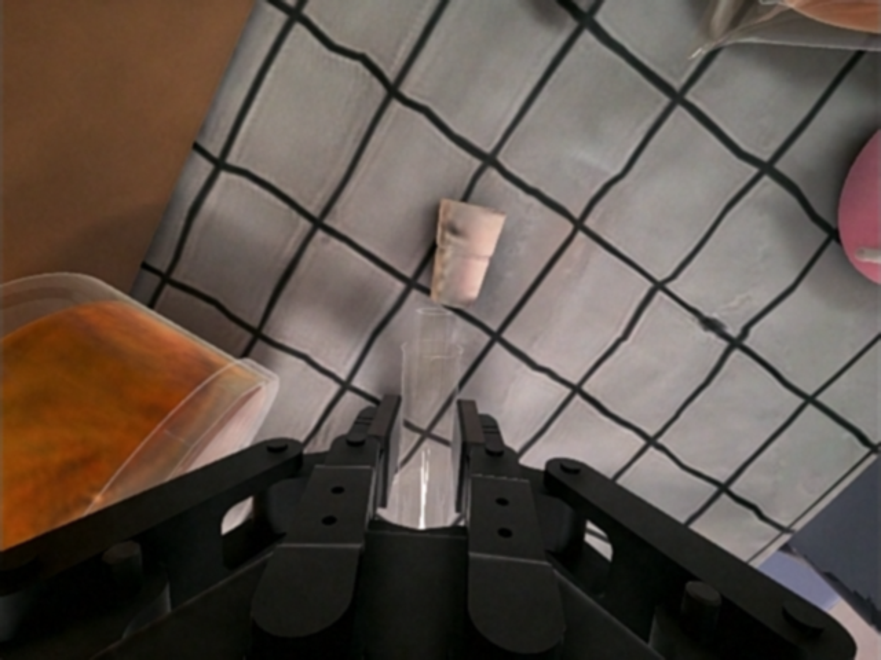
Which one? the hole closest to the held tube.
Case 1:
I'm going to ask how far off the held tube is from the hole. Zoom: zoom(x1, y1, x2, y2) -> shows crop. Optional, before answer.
zoom(350, 290, 540, 480)
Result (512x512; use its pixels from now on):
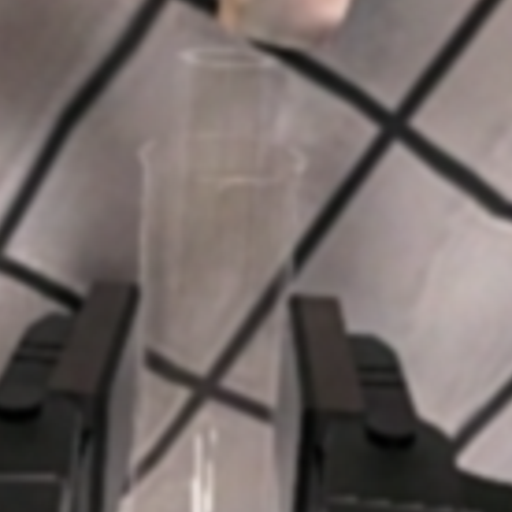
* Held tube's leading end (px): [229, 57]
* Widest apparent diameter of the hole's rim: 107 px
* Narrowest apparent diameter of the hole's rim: 21 px
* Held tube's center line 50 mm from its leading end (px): [206, 431]
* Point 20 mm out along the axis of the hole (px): [241, 182]
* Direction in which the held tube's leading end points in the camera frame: [0.06, -0.98, -0.21]
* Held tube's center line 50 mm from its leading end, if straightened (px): [151, 411]
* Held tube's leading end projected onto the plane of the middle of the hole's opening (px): [235, 29]

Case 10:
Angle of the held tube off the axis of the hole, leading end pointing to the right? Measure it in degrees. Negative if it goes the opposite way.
-9

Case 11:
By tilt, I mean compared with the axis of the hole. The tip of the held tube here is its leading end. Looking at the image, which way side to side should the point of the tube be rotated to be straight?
Right

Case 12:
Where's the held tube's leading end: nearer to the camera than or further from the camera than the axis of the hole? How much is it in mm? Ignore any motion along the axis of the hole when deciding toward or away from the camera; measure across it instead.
Hard to tell from this view: somewhere between 11.0 mm nearer and 1.0 mm nearer. I'd look again from closer, or from another side.

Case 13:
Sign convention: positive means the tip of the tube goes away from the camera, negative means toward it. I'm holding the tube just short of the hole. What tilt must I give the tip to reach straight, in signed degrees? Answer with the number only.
-3
